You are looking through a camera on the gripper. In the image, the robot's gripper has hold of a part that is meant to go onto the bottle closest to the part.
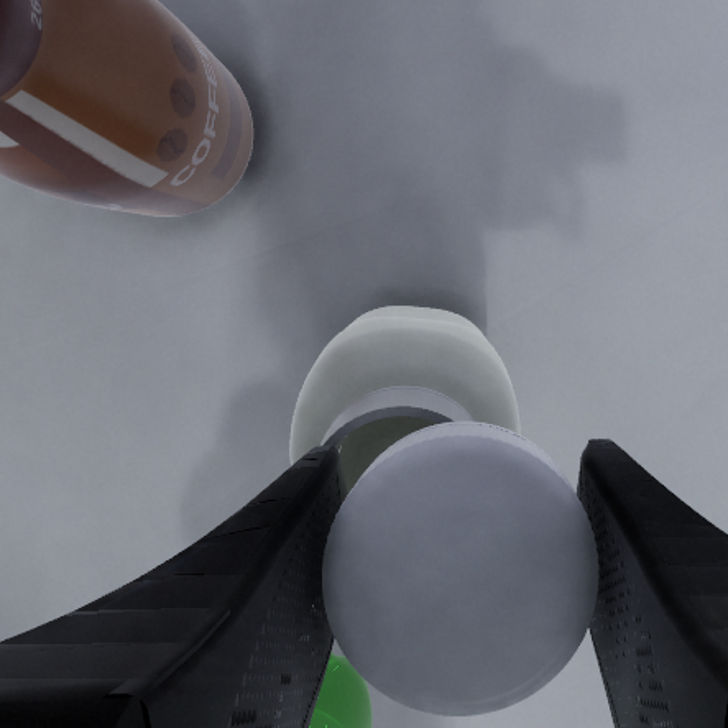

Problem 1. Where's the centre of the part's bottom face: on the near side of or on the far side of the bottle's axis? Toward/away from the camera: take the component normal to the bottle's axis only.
Far side
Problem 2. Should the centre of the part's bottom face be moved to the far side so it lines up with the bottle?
No
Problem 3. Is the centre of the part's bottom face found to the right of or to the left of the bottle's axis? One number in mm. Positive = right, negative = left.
10.1
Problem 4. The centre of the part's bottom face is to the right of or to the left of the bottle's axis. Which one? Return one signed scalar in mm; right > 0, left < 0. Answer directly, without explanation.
10.1
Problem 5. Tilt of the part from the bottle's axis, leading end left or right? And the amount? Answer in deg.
Right, 4 degrees
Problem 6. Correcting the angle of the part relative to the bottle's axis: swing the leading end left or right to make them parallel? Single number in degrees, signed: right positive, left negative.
-4
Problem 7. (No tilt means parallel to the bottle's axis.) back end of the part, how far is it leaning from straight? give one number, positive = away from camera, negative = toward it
-7°
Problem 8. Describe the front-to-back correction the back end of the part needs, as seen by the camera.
Leaning away from the camera
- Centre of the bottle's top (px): [401, 500]
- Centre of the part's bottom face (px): [463, 543]
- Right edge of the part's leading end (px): [584, 538]
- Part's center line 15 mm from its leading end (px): [461, 572]
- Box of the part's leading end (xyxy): [341, 421, 583, 665]
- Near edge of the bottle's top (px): [398, 405]
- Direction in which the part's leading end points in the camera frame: [-0.05, 0.03, 1.00]
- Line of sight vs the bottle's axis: 18 degrees
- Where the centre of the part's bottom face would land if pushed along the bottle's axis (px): [460, 518]
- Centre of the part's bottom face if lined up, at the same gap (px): [399, 524]
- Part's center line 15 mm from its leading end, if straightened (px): [469, 584]
